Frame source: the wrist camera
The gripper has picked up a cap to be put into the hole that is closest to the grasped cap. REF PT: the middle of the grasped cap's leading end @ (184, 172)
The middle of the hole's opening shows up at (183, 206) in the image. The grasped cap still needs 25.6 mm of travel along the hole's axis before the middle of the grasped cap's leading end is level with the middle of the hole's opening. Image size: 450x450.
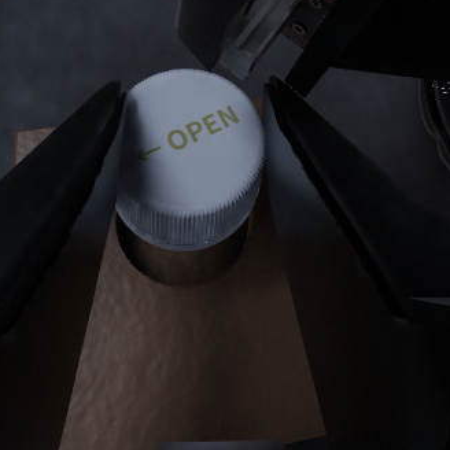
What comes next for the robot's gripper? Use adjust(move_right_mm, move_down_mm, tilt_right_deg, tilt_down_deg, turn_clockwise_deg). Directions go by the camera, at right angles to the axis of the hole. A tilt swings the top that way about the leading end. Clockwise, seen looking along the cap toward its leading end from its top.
adjust(0.5, 1.0, 0, 12, 0)
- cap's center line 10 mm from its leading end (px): (186, 147)
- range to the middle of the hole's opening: 15.6 cm
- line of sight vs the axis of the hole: 12°
